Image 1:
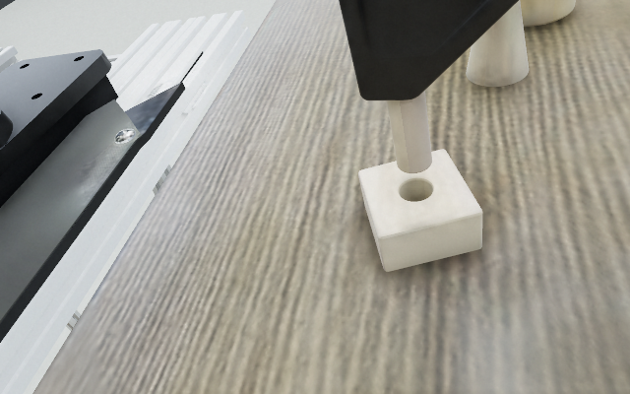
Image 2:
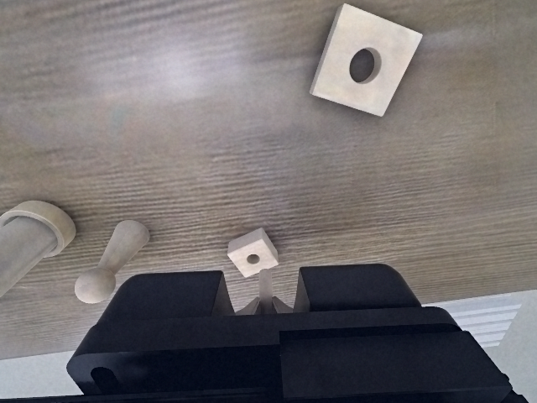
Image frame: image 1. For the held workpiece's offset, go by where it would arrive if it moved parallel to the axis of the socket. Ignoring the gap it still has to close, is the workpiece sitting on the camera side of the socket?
Yes
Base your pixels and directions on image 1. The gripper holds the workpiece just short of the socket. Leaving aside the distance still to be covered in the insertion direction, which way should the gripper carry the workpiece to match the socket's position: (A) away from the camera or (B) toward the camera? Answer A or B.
A
